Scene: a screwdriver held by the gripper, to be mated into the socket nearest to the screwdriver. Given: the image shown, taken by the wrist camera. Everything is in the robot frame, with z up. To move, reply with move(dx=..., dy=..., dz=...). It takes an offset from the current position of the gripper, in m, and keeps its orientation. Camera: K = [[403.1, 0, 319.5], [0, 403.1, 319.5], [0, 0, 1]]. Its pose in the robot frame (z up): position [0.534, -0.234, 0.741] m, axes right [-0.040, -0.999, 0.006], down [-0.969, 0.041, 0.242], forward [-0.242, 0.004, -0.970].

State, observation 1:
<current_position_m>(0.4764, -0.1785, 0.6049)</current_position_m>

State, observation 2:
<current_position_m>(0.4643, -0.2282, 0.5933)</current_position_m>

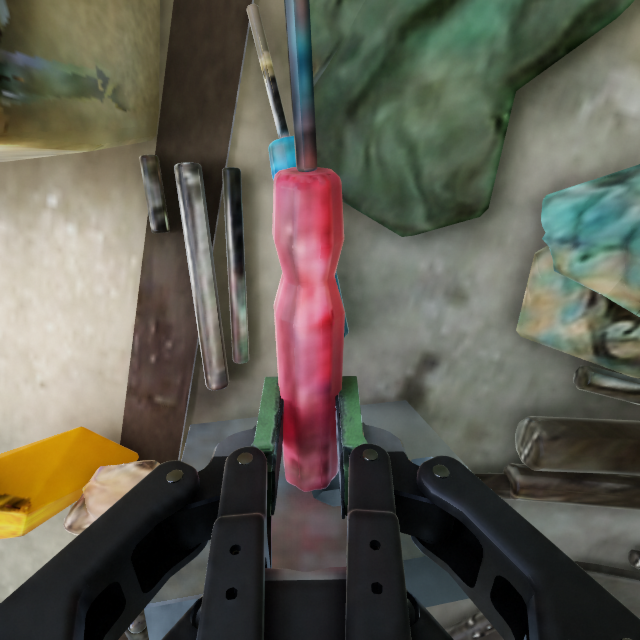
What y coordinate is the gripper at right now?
-0.2282 m

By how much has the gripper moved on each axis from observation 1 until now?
(-0.0121, -0.0497, -0.0116)
